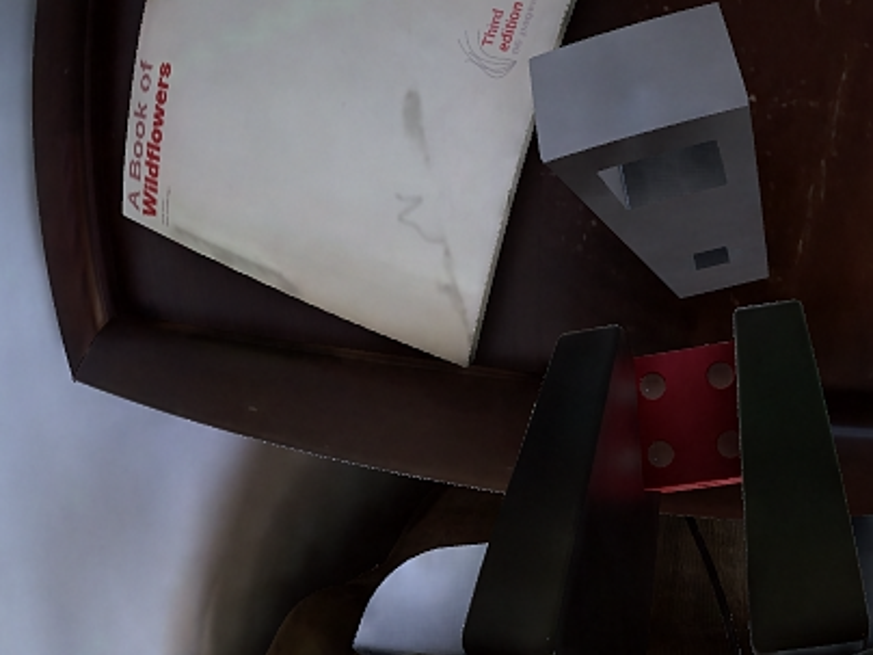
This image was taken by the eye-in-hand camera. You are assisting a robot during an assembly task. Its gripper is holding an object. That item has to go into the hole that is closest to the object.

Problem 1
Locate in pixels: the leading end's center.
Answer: [692, 363]

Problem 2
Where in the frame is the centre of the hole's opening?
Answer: [667, 177]

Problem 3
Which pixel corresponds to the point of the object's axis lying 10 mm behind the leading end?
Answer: [703, 444]

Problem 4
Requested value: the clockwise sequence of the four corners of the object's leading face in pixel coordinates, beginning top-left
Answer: [617, 359], [748, 336], [756, 367], [648, 384]

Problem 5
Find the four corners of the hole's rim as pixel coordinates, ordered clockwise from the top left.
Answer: [596, 172], [716, 139], [728, 184], [627, 210]

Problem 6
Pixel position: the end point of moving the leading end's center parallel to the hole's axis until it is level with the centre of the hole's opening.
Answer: [651, 169]

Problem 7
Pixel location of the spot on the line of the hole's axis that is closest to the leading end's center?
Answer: [708, 363]

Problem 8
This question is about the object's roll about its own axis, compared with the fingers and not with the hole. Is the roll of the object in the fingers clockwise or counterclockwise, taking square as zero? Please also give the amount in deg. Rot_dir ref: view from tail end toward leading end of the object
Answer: 0°

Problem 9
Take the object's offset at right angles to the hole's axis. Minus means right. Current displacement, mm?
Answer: 1.9 mm

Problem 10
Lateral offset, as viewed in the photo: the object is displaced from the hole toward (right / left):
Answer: Left

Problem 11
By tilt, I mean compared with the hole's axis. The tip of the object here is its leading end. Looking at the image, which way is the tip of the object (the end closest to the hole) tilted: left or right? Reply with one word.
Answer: right

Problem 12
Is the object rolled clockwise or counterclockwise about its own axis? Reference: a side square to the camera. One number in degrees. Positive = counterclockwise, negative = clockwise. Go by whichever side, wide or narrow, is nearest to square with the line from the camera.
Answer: 8

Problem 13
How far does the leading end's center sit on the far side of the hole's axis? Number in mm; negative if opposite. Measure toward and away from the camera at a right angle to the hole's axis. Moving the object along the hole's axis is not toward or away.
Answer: -4.0

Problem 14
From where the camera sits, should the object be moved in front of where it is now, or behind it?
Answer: behind

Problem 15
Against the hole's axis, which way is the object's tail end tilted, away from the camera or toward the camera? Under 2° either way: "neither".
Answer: Toward

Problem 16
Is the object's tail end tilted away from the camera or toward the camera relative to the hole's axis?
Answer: Toward
